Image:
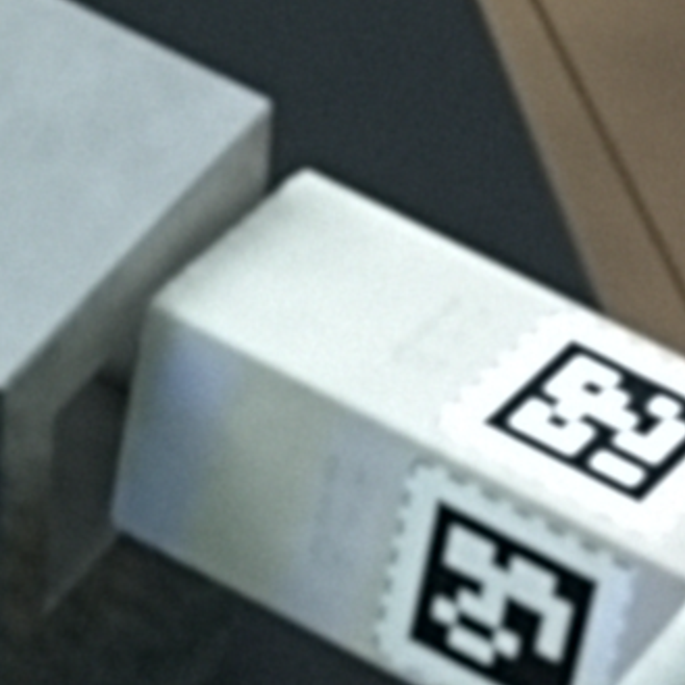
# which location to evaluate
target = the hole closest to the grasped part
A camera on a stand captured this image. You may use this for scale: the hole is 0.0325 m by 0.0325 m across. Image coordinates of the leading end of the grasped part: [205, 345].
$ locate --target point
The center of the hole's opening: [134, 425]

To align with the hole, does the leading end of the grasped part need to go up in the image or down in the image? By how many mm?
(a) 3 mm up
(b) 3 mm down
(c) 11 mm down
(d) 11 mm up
c
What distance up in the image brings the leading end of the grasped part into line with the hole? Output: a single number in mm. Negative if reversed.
-11
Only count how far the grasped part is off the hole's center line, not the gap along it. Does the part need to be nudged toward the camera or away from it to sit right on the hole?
Toward it
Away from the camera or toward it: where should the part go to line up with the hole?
Toward it
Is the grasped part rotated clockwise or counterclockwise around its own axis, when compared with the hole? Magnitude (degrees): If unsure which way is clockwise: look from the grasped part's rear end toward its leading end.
clockwise, 11°
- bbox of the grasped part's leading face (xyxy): [106, 166, 303, 524]
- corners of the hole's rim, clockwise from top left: [224, 232], [209, 435], [44, 616], [53, 415]
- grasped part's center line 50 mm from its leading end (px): [599, 548]
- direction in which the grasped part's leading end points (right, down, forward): [-0.83, -0.44, 0.34]
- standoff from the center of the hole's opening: 2 mm
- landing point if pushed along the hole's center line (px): [193, 338]
